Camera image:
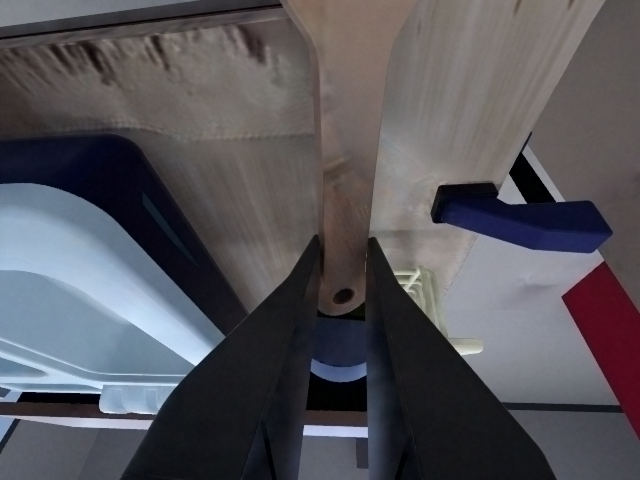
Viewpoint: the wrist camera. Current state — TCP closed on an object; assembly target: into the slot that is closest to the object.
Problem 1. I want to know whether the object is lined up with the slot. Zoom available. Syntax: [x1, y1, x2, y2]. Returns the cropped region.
[220, 130, 490, 400]
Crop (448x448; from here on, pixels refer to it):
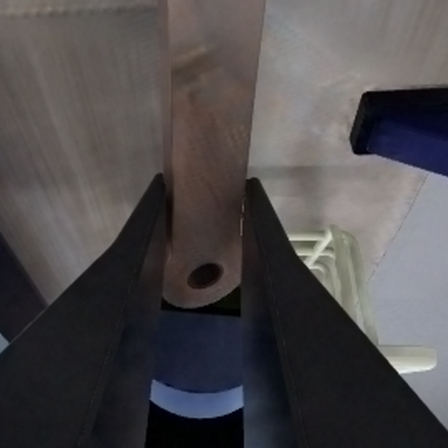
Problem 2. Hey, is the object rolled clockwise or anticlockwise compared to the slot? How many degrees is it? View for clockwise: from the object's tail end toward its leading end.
Anticlockwise, 24 deg
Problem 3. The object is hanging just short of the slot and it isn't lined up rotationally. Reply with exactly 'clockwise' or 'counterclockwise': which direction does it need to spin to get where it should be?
clockwise
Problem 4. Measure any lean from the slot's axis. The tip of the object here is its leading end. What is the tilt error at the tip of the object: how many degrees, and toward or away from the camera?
12° toward the camera
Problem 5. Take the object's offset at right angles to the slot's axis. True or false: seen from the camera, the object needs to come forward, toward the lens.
False
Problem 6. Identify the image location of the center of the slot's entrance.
(200, 298)
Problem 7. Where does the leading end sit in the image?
(199, 296)
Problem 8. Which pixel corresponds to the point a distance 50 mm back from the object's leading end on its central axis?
(205, 152)
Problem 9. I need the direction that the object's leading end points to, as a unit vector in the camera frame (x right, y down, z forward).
[0.02, 0.78, 0.63]
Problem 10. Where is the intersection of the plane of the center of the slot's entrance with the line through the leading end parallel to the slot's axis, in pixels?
(199, 307)
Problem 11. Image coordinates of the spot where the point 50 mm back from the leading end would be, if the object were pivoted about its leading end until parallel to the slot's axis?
(205, 187)
